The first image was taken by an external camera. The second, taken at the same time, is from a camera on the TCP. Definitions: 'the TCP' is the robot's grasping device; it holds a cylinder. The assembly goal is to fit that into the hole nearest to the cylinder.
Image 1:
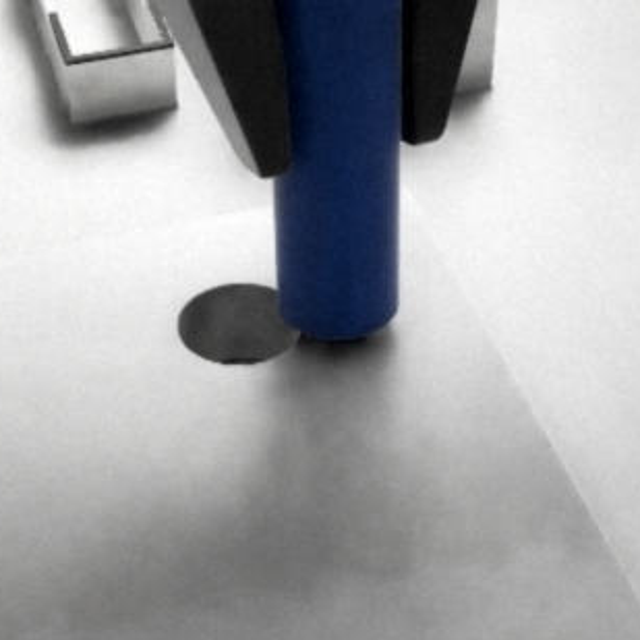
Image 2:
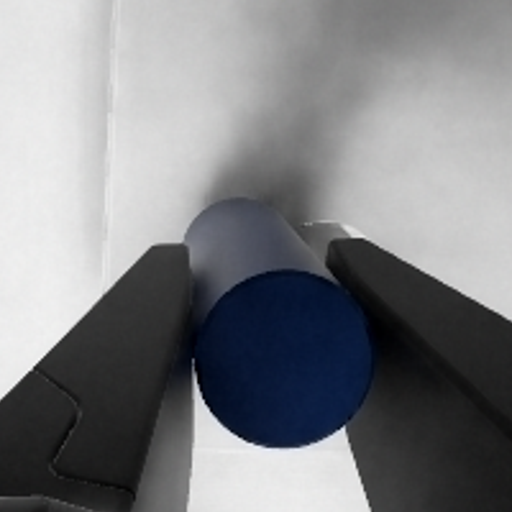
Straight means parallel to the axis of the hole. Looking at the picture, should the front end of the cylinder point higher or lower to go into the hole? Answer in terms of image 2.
lower
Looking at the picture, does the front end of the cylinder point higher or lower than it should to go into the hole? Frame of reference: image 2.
higher
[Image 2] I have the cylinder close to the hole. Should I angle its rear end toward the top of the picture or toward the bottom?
Top
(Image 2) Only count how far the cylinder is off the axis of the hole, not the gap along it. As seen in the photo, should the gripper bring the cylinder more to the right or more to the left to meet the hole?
It should bring it more to the right.
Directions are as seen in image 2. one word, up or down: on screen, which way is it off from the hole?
up
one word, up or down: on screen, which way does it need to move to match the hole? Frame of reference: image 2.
down
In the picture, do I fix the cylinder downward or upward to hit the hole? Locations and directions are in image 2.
Fix it downward in the picture.
